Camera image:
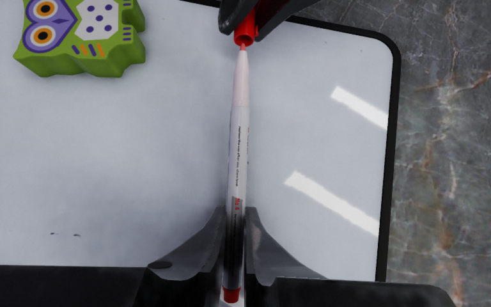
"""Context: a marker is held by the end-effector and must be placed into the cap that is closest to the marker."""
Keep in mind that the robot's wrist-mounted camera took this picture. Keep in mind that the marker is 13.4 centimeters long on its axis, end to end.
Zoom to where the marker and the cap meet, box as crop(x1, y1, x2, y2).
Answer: crop(190, 20, 290, 120)
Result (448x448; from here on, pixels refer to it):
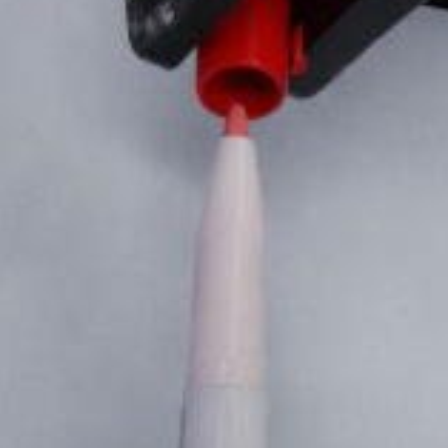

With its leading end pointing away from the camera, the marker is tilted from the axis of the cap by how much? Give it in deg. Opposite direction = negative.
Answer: -15

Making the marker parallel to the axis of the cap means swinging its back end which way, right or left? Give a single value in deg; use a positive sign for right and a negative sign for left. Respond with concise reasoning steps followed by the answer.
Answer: Leading end at (238, 105)
30 mm back along its center line: (225, 368)
If it were straight, that would be at (230, 347)
The difference has a component of 4.7 px left
At about 8.92 px/mm, that's 4.7 / 8.92 = 0.5 mm
Its back end leans asin(0.5 / 30) = 1° that way, so its leading end points right
Answer: 1

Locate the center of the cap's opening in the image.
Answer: (241, 92)

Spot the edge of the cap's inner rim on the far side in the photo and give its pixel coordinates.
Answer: (240, 117)

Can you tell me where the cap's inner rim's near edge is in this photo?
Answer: (242, 66)

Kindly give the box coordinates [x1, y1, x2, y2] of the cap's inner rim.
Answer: [202, 66, 279, 117]

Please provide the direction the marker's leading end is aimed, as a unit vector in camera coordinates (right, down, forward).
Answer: [0.05, -1.00, -0.03]

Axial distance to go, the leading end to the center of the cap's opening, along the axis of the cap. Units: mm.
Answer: 1.6 mm

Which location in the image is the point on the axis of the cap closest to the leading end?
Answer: (240, 105)
